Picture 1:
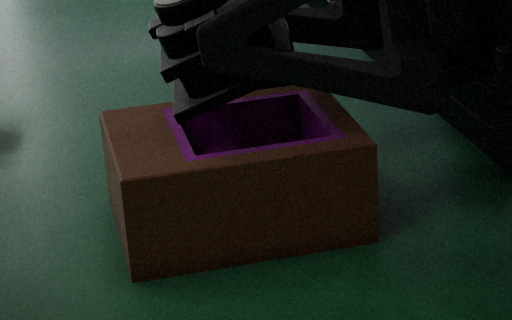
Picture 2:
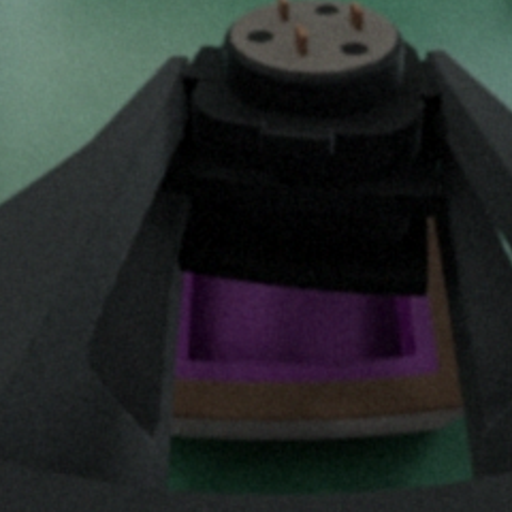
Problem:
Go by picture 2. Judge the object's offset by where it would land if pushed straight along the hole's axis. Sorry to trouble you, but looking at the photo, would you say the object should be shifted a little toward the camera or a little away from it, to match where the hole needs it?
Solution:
toward
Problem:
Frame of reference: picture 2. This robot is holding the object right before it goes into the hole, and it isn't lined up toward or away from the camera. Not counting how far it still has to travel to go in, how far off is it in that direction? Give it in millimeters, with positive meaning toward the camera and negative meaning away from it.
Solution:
-3.7 mm
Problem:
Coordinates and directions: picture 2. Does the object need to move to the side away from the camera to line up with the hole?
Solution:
No
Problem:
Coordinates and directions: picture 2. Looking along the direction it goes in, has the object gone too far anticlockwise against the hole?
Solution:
No
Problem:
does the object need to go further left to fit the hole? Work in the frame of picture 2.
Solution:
yes
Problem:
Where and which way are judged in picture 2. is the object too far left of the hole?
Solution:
no
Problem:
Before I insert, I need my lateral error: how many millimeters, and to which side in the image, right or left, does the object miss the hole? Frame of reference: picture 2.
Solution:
2.4 mm, right
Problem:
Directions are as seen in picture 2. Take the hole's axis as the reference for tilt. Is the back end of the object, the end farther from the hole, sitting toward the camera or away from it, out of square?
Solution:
Away from it
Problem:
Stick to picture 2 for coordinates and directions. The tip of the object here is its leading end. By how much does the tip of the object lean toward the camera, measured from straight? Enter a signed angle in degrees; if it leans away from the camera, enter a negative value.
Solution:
21.7°
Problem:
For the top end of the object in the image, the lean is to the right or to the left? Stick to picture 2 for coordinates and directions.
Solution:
left
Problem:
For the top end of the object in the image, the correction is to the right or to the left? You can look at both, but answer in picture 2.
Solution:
right
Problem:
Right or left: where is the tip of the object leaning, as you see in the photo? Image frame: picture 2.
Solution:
right
